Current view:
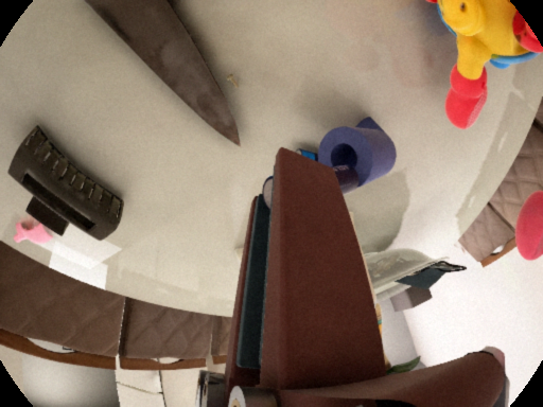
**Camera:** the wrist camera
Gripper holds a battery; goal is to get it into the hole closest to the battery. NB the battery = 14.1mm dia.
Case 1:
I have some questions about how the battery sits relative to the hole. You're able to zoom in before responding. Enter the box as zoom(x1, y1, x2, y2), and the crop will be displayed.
zoom(290, 130, 400, 240)
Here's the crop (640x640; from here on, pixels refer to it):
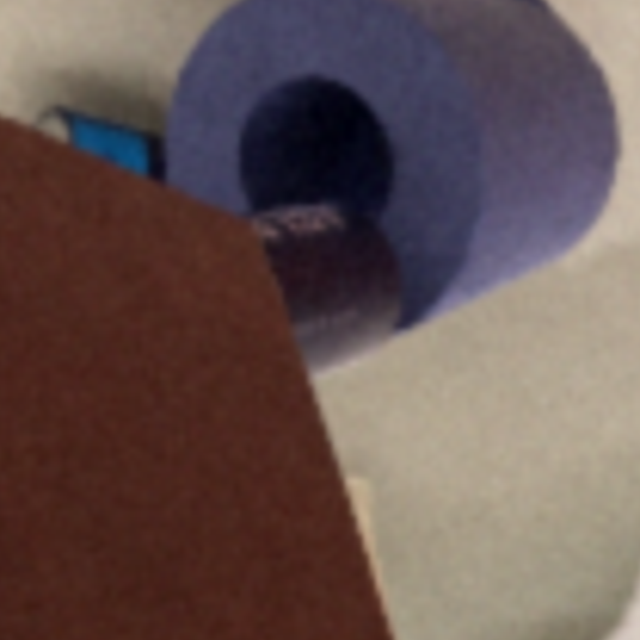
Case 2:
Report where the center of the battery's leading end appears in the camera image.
(334, 285)
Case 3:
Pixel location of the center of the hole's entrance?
(313, 166)
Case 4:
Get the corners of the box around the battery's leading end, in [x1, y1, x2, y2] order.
[267, 203, 405, 366]
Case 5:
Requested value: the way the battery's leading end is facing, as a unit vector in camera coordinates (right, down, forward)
[0.76, -0.20, 0.62]
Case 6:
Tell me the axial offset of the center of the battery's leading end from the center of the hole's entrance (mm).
7 mm
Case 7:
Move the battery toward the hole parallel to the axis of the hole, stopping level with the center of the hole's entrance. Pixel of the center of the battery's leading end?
(370, 272)
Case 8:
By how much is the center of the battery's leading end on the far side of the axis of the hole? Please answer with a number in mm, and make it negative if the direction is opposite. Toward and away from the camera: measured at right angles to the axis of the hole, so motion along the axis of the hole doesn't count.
-3
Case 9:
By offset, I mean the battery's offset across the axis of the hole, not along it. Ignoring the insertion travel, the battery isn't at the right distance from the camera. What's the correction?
Move it farther from the camera.
